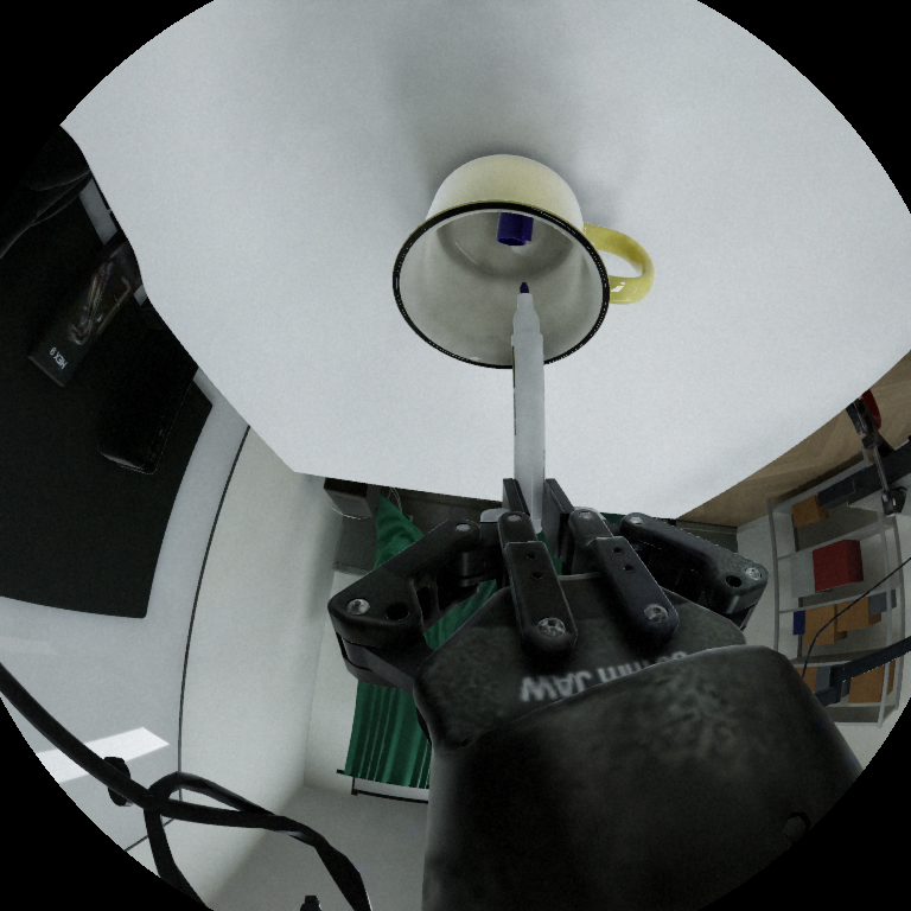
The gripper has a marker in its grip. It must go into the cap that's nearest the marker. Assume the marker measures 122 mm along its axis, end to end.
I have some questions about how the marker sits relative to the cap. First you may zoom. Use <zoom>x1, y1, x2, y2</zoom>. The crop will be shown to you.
<zoom>470, 210, 600, 340</zoom>
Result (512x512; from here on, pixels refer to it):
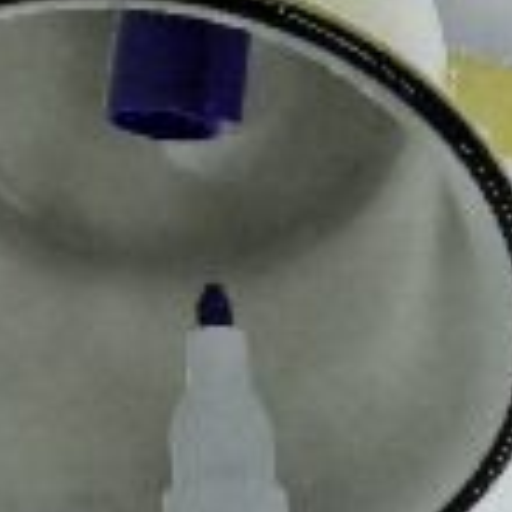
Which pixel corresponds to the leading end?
[212, 283]
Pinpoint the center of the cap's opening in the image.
[161, 125]
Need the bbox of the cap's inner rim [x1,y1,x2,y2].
[111, 109, 211, 140]
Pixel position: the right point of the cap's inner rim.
[212, 133]
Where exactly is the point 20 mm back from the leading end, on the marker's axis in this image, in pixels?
[221, 429]
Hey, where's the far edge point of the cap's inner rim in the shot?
[161, 139]
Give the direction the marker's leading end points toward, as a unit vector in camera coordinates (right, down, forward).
[-0.01, -1.00, -0.06]
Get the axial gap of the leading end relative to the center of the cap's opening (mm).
21.9
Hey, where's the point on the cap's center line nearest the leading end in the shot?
[140, 279]
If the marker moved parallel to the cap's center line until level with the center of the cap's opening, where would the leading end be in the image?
[233, 124]
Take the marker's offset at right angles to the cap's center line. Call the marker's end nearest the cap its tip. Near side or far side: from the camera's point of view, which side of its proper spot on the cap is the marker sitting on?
Near side
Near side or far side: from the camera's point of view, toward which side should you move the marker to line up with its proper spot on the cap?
Far side
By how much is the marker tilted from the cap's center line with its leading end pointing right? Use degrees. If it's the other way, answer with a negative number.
-10
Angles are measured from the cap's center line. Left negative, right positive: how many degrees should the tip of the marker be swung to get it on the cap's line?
10°
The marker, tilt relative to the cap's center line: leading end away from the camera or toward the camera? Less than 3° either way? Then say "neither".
Away
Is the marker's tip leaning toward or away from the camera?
It's leaning away from the camera.
